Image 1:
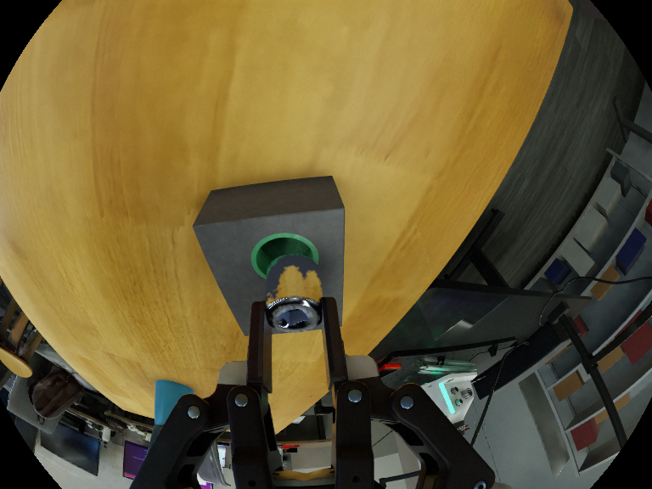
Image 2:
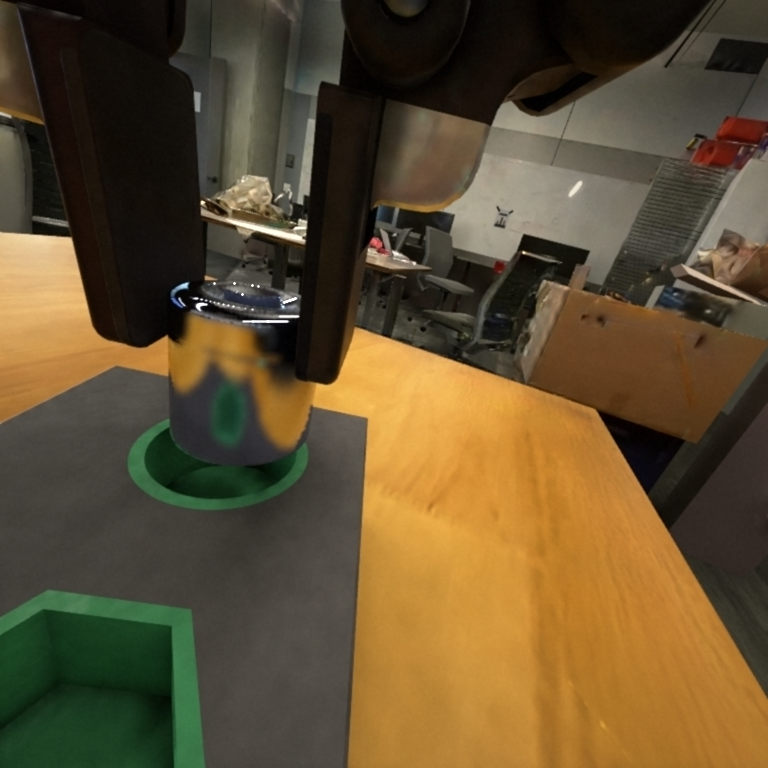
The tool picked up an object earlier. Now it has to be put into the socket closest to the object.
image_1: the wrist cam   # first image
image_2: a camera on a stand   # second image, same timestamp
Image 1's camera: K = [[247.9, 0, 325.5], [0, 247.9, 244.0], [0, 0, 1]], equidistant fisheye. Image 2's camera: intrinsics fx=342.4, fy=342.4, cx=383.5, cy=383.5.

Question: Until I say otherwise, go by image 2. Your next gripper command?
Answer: Move the object 0.0031 m to the left and 0.0031 m further from the camera. Then push it straight in.
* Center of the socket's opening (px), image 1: [284, 260]
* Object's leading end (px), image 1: [293, 273]
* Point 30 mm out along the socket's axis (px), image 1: [285, 305]
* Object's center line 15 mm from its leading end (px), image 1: [293, 295]
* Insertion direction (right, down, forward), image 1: [-0.13, -0.63, 0.77]
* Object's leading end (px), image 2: [244, 427]
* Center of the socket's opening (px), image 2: [227, 449]
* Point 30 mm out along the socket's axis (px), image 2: [237, 322]
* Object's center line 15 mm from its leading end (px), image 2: [249, 362]
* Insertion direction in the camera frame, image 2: [-0.24, 0.89, 0.39]
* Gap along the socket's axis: 0.0081 m
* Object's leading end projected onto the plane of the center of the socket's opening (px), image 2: [241, 457]
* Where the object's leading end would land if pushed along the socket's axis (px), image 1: [292, 262]
